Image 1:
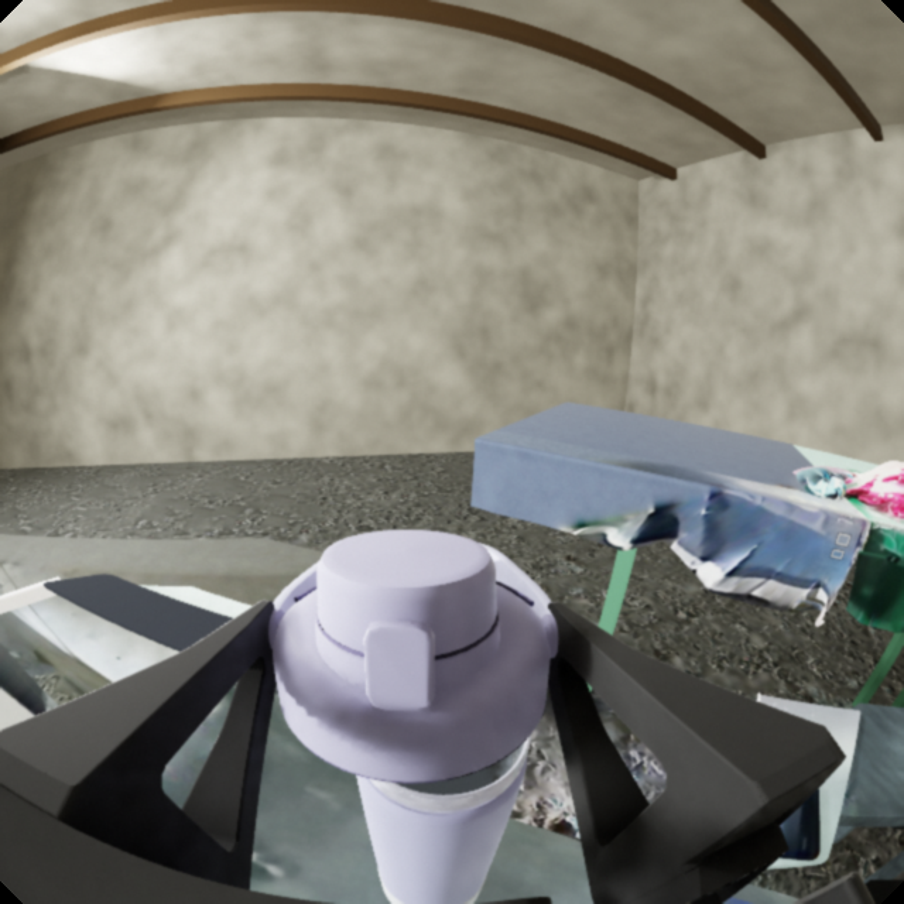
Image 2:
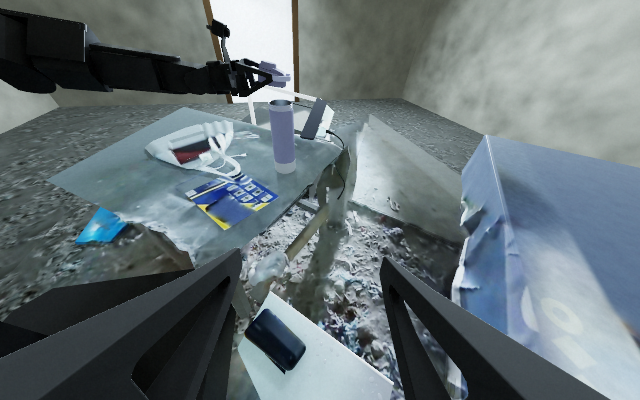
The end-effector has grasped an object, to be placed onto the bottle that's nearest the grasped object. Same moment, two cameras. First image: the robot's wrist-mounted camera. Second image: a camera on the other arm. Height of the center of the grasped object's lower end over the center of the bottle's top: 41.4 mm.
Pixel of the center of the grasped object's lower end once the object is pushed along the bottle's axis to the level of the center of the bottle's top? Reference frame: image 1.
(413, 766)

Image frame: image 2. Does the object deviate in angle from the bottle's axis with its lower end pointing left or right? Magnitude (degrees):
Left, 10°

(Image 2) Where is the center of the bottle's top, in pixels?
(280, 102)

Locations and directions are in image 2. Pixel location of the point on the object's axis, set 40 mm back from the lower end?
(273, 65)

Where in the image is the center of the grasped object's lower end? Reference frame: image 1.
(412, 688)

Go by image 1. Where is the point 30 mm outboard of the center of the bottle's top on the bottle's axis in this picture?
(445, 669)

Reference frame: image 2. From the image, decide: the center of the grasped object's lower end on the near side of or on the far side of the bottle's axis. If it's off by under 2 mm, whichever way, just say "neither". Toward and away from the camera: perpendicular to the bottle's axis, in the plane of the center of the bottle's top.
Far side

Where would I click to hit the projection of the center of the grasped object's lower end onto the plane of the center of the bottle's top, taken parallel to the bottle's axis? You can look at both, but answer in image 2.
(273, 101)

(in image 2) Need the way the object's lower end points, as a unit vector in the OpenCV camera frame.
[-0.23, 0.75, 0.62]

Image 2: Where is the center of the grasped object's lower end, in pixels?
(272, 83)

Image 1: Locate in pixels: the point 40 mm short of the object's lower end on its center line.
(409, 552)

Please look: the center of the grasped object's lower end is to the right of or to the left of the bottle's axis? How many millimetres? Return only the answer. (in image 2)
Left, 17.6 mm

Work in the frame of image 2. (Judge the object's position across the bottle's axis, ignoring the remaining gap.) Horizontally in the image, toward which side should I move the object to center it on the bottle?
The right.

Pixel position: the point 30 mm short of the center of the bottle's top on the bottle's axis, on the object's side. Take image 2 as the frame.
(279, 89)

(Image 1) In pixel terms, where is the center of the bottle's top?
(442, 724)

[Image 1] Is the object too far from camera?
No
